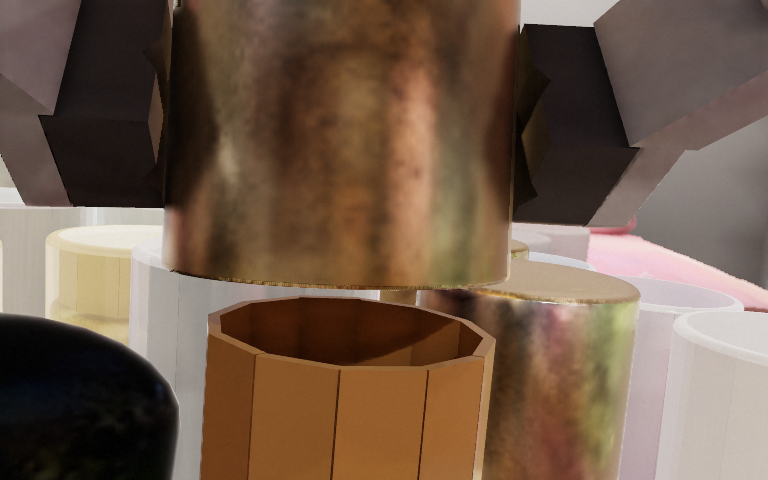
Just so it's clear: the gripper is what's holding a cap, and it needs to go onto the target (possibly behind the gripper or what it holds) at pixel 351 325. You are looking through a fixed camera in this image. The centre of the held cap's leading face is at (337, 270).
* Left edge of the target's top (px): (205, 316)
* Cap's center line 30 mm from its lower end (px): (348, 12)
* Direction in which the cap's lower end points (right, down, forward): [-0.04, 1.00, 0.05]
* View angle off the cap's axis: 84.8°
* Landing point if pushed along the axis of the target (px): (334, 324)
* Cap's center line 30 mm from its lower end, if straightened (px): (355, 8)
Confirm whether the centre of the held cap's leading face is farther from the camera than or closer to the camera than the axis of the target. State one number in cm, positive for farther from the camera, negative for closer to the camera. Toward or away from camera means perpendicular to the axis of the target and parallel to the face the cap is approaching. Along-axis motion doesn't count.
0.0
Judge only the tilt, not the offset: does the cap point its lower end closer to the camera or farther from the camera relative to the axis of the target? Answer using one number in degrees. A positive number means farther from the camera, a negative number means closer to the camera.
-4.7
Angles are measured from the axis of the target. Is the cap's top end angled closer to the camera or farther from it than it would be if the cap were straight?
It's angled farther from the camera.
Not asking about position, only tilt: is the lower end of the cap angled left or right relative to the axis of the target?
Right
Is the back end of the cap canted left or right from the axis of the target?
Left
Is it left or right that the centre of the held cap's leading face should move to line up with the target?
Right
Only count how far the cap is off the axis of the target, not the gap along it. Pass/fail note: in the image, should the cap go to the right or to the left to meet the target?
To the right
